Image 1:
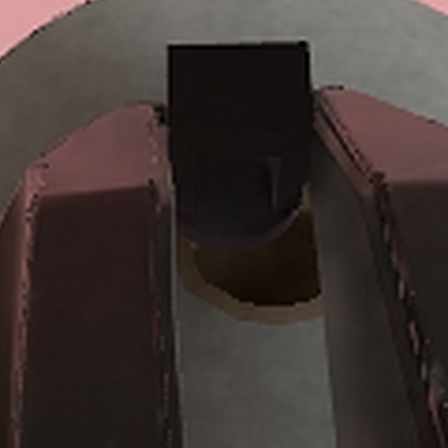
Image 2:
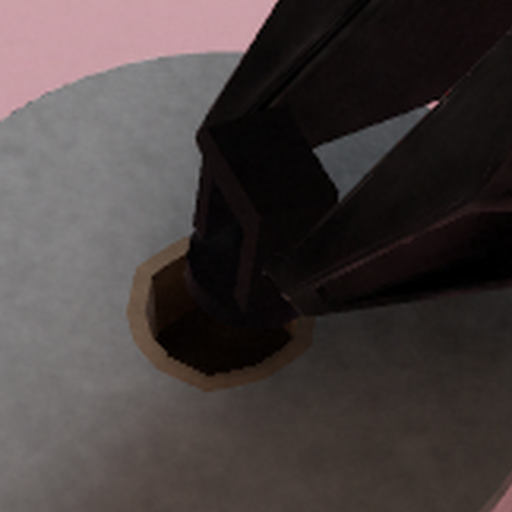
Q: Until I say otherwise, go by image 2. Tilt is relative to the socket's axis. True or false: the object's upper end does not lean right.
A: false
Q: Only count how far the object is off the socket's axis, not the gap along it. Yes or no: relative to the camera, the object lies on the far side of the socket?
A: No
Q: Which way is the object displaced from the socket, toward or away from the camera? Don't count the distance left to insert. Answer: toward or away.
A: toward
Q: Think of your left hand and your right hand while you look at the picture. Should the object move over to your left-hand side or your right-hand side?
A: It should move over to the left-hand side.
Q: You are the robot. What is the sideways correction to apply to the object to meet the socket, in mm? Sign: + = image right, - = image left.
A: -2.6 mm
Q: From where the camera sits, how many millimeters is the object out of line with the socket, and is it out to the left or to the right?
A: 2.6 mm, to the right
